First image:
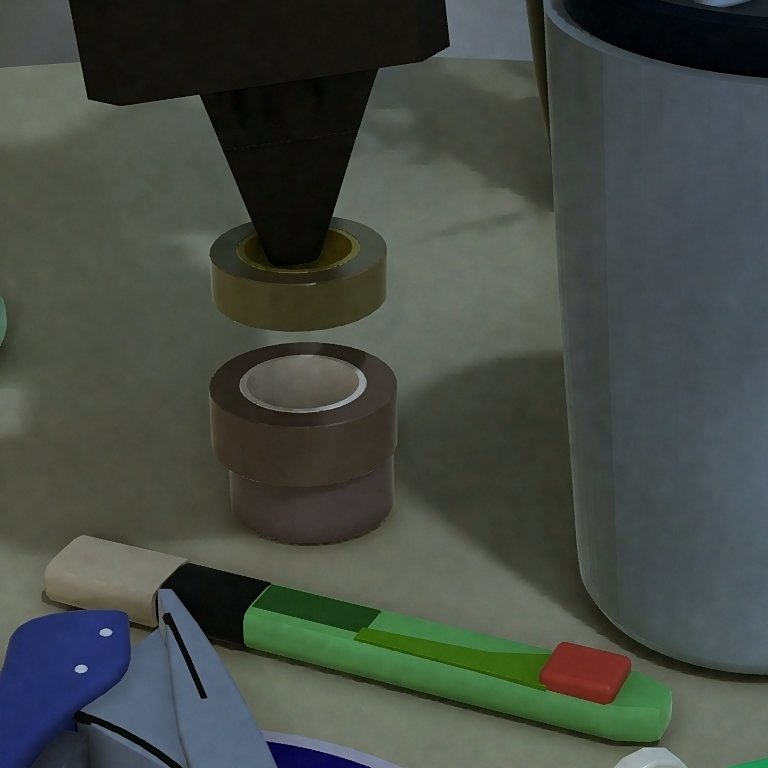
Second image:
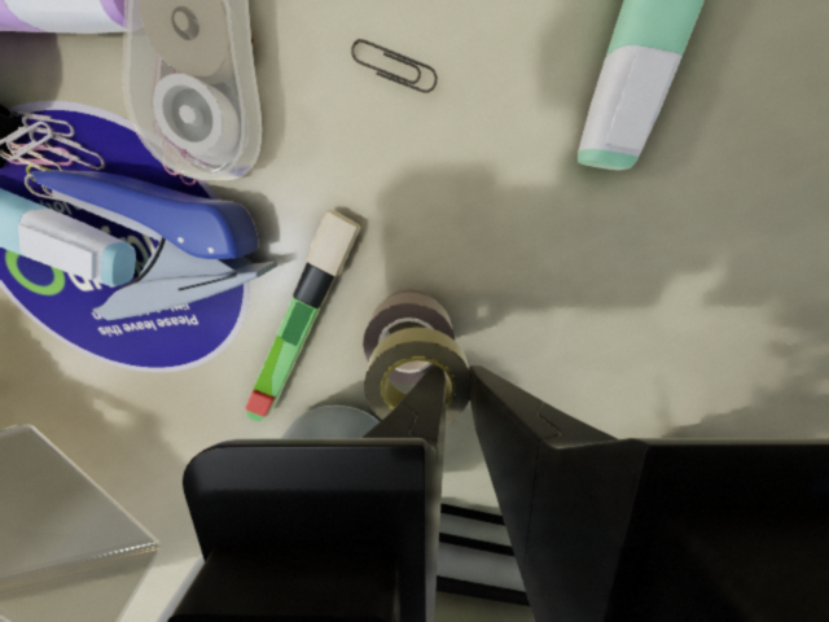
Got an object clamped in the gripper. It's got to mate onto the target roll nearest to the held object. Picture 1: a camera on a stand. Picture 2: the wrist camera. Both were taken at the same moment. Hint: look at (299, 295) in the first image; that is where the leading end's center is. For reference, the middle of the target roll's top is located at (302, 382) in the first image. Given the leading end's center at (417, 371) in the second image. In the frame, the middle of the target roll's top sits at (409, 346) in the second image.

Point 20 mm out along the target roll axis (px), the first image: (300, 299)
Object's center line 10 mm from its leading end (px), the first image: (298, 252)
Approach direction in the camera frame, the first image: [0.01, 0.89, 0.46]
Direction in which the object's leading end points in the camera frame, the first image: [0.02, 0.89, 0.45]
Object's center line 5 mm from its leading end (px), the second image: (418, 379)
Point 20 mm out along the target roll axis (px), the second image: (408, 372)
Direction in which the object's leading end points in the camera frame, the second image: [0.00, -0.37, 0.93]
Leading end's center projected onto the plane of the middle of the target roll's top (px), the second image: (417, 346)
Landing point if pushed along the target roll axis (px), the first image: (302, 374)
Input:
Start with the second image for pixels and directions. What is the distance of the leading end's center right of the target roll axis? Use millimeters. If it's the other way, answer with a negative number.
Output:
3.8
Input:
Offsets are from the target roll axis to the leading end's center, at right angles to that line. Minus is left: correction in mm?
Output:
-3.8 mm
